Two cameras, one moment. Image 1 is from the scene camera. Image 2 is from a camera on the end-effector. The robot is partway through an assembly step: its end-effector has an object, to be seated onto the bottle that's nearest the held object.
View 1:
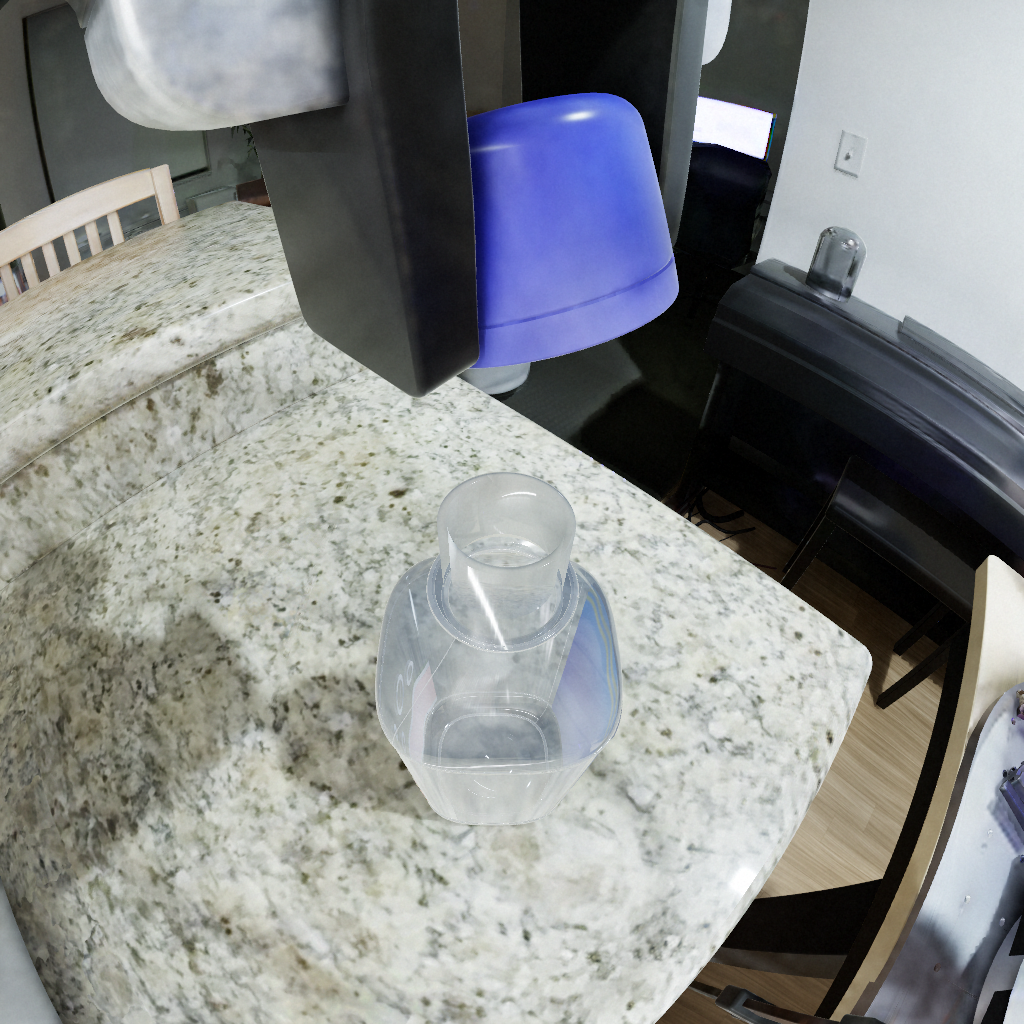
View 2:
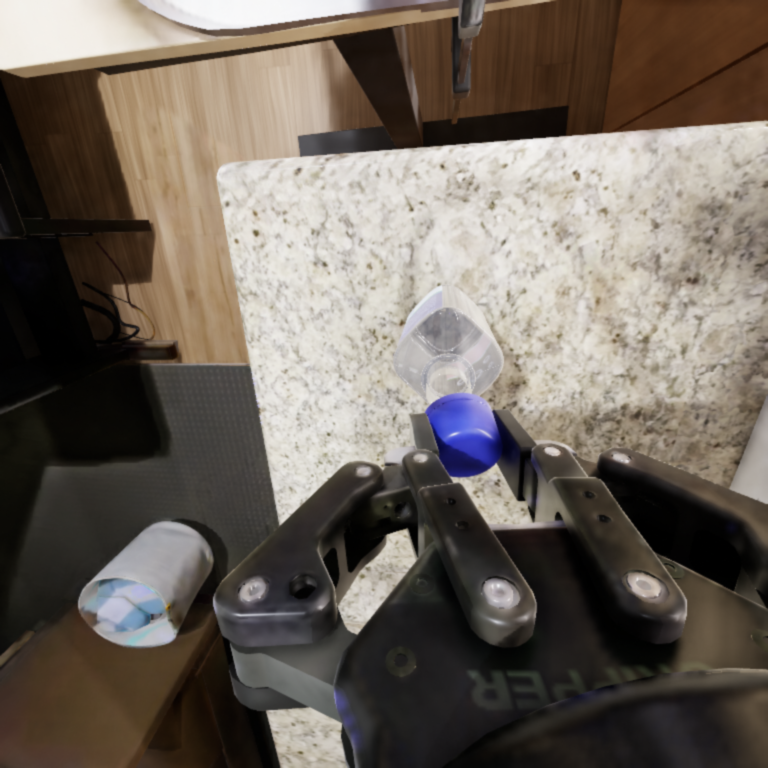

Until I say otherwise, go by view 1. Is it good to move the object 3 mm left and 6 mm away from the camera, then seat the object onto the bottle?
No. Tilt the object's rear end 19 deg right and 5 deg toward the camera, pivoting on its leading end. Then make that move, and push it straight on.
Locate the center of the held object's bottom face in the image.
[546, 307]
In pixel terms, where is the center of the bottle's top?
[506, 518]
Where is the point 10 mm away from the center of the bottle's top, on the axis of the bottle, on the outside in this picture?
[509, 478]
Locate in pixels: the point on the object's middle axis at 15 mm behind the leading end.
[509, 183]
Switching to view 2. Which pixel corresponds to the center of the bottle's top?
[448, 393]
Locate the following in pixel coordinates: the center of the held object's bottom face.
[456, 418]
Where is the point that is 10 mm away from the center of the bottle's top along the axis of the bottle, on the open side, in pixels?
[448, 400]
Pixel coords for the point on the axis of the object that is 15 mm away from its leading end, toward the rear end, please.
[463, 444]
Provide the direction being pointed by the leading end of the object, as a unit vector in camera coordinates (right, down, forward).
[-0.03, -0.64, 0.77]
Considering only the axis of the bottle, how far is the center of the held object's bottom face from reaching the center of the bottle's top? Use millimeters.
44 mm
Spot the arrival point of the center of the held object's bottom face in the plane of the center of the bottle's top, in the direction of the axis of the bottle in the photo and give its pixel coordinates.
[453, 382]
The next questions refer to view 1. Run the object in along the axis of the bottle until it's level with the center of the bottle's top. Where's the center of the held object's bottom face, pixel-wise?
[523, 547]
